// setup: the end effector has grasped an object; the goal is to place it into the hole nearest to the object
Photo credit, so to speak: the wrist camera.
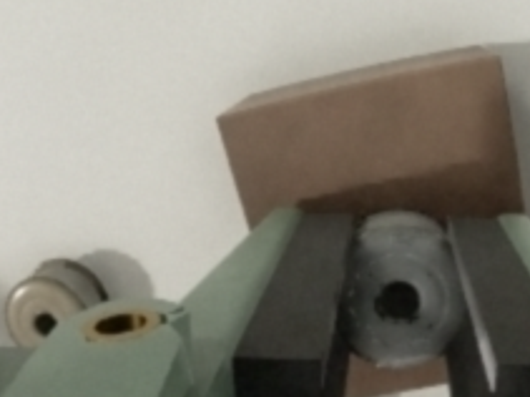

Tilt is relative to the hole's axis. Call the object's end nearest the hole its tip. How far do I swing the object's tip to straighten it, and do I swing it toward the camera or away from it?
5°, toward the camera

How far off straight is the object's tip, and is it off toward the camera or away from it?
5°, away from the camera

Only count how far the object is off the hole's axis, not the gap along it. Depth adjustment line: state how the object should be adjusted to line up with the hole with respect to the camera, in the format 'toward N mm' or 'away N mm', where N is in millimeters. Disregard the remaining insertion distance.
away 2 mm

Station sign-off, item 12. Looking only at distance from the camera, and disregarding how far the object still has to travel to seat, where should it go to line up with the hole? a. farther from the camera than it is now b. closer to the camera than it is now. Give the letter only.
a
